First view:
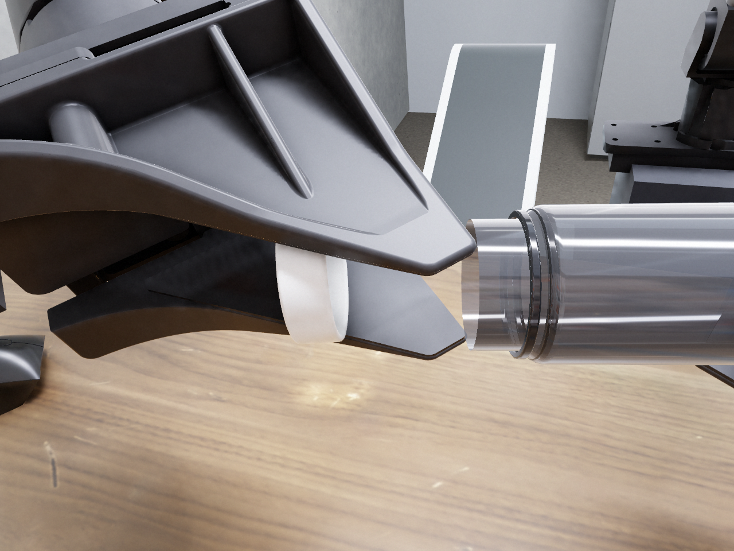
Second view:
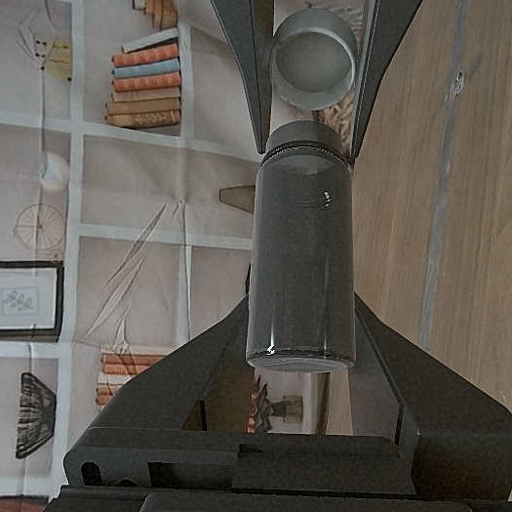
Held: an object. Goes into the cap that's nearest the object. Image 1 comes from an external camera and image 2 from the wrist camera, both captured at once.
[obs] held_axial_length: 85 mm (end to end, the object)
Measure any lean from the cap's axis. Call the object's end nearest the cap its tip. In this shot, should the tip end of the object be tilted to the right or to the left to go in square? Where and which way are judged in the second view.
It should be tilted to the right.
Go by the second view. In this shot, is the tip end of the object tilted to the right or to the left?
It's tilted to the left.
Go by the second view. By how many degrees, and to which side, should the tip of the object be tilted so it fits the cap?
4° to the right
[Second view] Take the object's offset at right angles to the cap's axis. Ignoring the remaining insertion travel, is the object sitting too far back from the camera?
Yes.
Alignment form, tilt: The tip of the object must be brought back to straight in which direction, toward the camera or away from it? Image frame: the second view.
The tip must be brought back 2° away from the camera.
